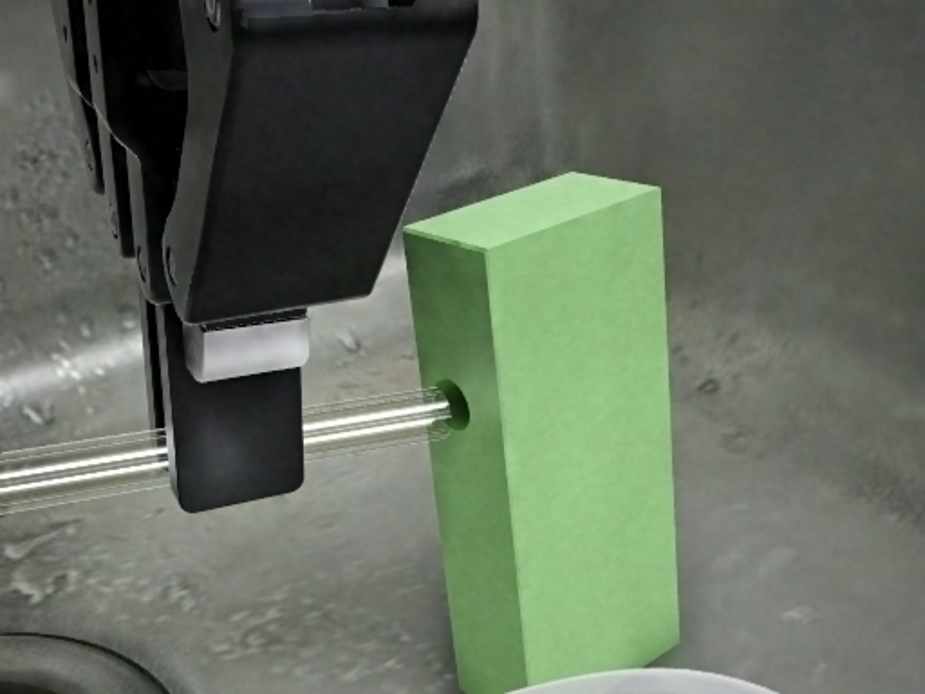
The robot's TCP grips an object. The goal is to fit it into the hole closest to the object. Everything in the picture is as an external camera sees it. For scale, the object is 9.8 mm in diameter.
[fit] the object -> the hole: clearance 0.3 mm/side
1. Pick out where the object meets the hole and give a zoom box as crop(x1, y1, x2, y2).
crop(280, 320, 510, 550)
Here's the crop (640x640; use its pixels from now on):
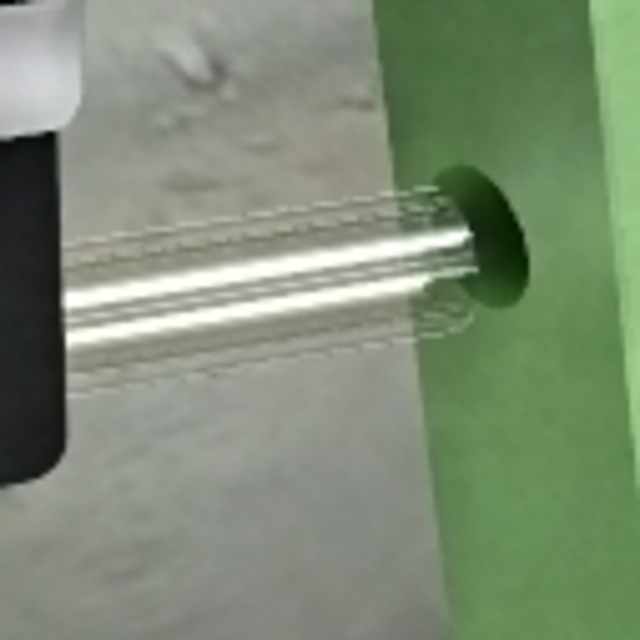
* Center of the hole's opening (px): (478, 236)
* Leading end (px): (449, 258)
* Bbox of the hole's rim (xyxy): [429, 163, 528, 309]
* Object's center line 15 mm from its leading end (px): (239, 292)
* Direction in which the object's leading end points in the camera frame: [0.90, -0.12, 0.42]
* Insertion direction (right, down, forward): [0.77, -0.31, 0.56]
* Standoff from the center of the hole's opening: 0.28 cm
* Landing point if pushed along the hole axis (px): (481, 244)
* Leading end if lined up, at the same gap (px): (445, 251)
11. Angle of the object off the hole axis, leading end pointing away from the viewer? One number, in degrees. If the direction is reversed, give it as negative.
-8
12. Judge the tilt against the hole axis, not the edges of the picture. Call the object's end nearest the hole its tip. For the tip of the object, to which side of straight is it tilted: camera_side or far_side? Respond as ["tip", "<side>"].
["tip", "camera_side"]
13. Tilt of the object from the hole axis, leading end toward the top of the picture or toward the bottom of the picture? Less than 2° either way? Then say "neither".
Down
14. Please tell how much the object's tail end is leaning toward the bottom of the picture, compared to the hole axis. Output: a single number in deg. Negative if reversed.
-14
